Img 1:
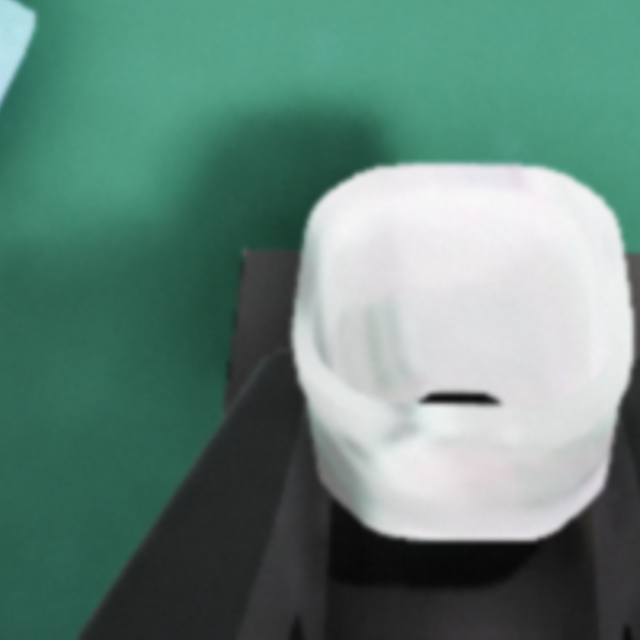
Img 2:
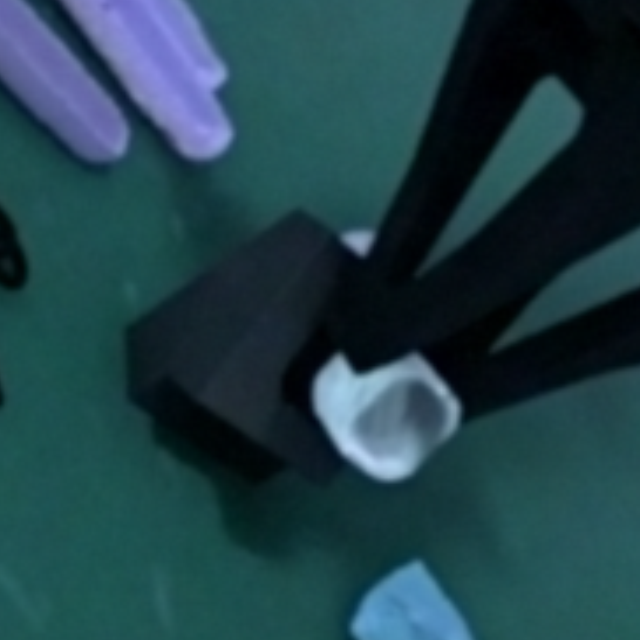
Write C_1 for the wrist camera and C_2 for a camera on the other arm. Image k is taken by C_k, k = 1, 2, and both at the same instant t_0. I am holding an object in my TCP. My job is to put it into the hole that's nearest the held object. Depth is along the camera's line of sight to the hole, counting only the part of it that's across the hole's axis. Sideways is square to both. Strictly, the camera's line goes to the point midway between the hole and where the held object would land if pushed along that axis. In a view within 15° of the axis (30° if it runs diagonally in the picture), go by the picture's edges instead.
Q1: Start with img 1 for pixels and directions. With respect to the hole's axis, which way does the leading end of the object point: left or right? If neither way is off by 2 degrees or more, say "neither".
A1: neither
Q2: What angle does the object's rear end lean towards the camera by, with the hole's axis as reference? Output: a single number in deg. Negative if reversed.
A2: -9.7
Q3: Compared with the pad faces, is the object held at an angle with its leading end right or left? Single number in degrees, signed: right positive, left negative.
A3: -0.2
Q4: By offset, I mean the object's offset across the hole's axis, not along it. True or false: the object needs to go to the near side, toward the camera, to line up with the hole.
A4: False
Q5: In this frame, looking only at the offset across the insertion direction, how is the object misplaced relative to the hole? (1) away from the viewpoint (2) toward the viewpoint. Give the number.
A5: 2
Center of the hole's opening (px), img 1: (416, 454)
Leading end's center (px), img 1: (460, 433)
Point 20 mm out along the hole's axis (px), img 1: (408, 335)
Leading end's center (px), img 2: (363, 376)
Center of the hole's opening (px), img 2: (335, 373)
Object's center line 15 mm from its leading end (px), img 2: (396, 421)
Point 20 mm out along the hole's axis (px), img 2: (390, 417)
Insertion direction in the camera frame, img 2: [-0.63, -0.45, 0.63]
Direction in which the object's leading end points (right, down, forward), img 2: [-0.52, -0.58, 0.63]
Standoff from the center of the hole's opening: 10.9 mm
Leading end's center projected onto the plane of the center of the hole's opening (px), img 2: (333, 352)
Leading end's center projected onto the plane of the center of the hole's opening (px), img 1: (459, 490)
